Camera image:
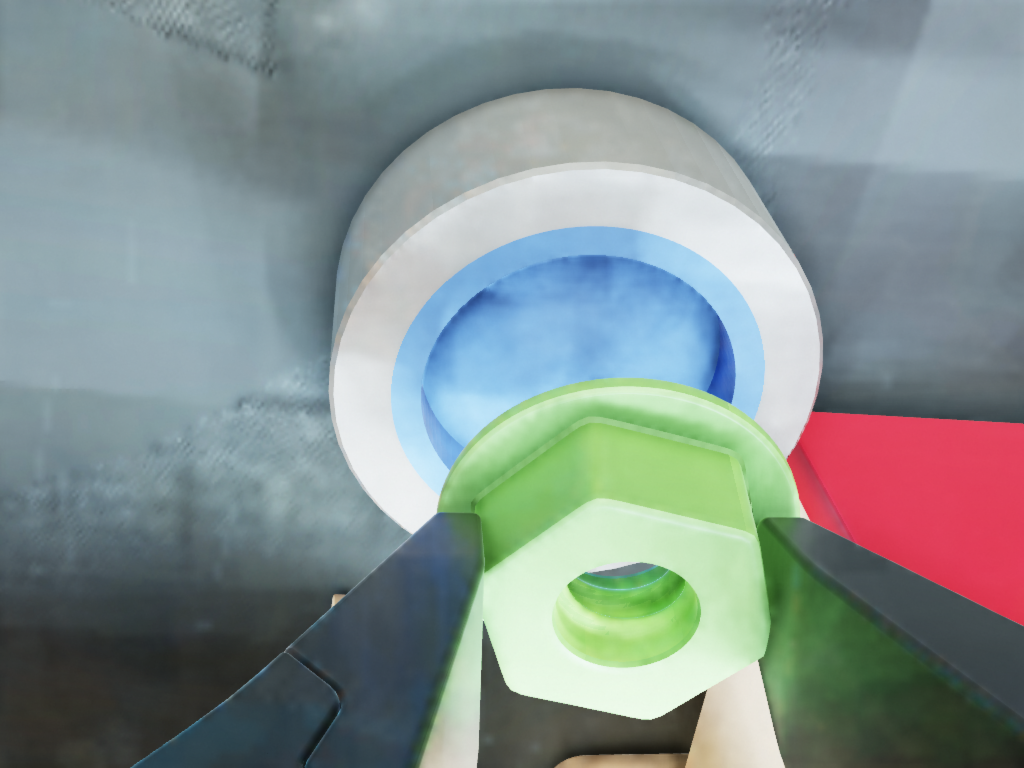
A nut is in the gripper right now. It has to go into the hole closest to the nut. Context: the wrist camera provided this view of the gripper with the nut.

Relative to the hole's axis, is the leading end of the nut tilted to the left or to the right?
Right
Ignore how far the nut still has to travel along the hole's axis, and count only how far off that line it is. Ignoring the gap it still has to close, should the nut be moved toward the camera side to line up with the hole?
No
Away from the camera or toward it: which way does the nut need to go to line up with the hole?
away
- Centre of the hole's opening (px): (579,395)
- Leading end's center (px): (615,522)
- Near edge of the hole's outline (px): (546,260)
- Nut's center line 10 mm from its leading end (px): (624,596)
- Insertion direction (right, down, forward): [-0.09, -0.56, 0.82]
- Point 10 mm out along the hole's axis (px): (591,448)
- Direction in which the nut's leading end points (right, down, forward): [0.00, -0.56, 0.83]
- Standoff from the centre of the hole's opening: 23.9 mm
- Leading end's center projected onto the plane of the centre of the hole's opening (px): (582,383)
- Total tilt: 4.9°
